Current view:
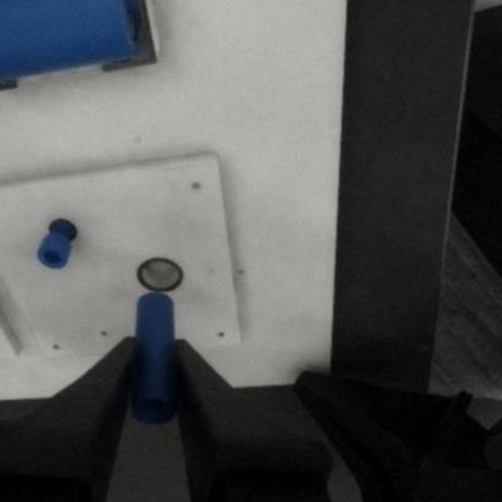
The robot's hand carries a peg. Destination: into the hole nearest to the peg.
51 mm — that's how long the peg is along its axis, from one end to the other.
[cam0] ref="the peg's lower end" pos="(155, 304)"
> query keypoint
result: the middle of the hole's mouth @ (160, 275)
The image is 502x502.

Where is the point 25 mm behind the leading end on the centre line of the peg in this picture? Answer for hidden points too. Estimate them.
(154, 351)
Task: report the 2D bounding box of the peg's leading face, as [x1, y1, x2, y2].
[136, 291, 174, 317]
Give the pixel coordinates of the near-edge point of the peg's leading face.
(156, 291)
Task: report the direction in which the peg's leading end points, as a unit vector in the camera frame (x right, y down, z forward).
[0.02, -0.63, 0.78]
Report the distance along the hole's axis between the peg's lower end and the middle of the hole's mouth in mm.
22.1 mm
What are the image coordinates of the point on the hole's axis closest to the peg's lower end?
(156, 309)
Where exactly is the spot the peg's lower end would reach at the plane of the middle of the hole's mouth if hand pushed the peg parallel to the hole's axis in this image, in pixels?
(158, 270)
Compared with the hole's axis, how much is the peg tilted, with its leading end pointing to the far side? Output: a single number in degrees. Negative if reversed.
-1
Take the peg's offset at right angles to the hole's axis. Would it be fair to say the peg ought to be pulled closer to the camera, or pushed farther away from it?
pushed
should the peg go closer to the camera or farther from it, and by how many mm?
farther from the camera, 3.2 mm
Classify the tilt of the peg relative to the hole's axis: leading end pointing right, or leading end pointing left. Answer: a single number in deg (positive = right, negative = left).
-3
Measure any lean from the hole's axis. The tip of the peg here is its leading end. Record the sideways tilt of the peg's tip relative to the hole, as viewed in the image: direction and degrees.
Left, 3°
